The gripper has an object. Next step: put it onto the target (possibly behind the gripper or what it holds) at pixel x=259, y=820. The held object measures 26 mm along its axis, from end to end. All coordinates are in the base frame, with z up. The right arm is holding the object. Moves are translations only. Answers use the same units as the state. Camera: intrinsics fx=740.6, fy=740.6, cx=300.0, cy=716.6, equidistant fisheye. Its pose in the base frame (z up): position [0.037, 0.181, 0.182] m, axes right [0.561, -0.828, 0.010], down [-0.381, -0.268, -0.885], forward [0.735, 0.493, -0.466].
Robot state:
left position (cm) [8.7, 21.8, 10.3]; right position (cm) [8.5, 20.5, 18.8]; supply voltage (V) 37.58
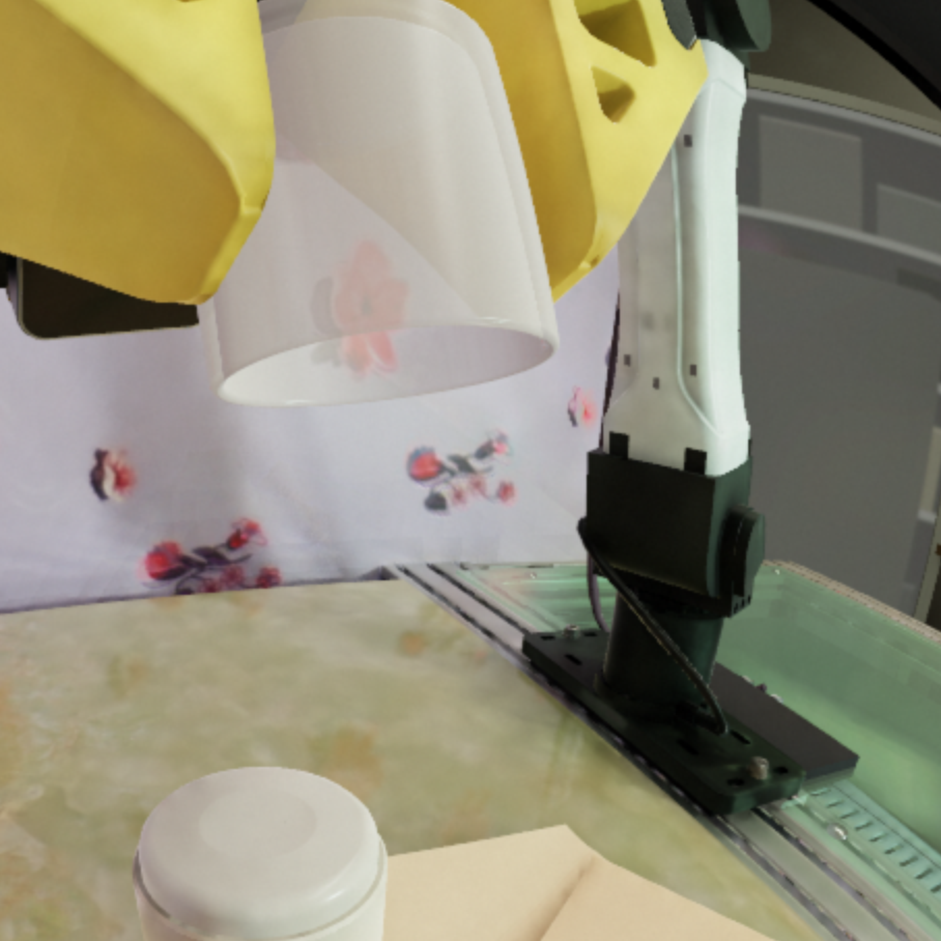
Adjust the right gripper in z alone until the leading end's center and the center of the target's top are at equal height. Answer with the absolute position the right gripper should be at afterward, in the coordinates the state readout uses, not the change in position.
[8.5, 20.5, 15.2]
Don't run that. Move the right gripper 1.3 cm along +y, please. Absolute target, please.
[8.5, 21.8, 18.8]
